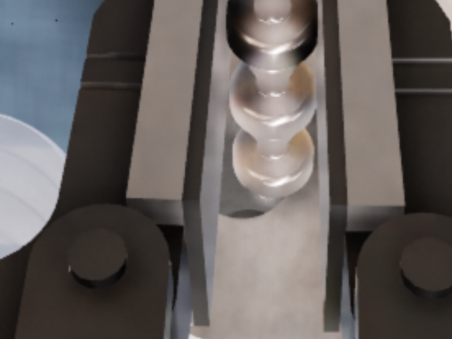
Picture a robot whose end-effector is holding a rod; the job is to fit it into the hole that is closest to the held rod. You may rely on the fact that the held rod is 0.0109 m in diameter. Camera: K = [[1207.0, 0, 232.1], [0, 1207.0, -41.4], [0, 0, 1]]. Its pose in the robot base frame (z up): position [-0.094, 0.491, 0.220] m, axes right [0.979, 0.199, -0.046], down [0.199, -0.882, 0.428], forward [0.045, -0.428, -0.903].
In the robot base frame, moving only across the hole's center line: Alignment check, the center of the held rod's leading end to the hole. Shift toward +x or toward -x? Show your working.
Move to the right ≈ -4.3 mm, along [0.97, 0.24, -0.05]
Move away from the viewer ≈ 0.1 mm, along [-0.18, 0.54, -0.82]
x: -4.3 × 0.97 + 0.1 × -0.18 = -4.2 mm
Answer: -x
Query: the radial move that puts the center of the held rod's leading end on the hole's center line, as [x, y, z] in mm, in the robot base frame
[-4.2, -1.0, 0.1]
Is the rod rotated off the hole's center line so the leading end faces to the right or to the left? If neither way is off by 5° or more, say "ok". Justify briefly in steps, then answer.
Leading end at (273, 164)
30 mm back along its center line: (272, 40)
If it were straight, that would be at (271, 72)
The difference has a component of 2.5 px to the right
At about 8.56 px/mm, that's 2.5 / 8.56 = 0.3 mm
Its rear end leans asin(0.3 / 30) = 1° that way, so its leading end points to the left
Answer: ok
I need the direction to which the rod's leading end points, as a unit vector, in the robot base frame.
[0.19, -0.88, -0.45]
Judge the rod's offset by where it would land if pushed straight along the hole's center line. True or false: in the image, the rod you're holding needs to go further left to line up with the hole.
True
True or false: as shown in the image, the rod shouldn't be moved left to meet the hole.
False
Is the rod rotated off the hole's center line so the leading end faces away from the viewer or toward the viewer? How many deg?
toward, 8°
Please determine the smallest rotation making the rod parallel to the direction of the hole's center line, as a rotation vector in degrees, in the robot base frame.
[8, 2, 0]
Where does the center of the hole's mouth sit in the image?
(242, 168)
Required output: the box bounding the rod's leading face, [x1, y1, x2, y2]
[233, 129, 313, 200]
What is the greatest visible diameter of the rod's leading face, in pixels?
80 px
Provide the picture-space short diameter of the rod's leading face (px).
71 px
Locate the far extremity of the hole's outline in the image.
(240, 120)
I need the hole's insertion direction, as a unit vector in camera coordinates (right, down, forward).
[0.03, 0.50, 0.86]
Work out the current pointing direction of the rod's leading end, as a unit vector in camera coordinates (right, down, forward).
[0.03, 0.62, 0.79]
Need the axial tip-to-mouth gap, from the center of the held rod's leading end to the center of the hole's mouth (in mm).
1.6 mm
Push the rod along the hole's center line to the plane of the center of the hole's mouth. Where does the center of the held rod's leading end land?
(273, 168)
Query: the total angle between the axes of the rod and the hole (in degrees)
8°
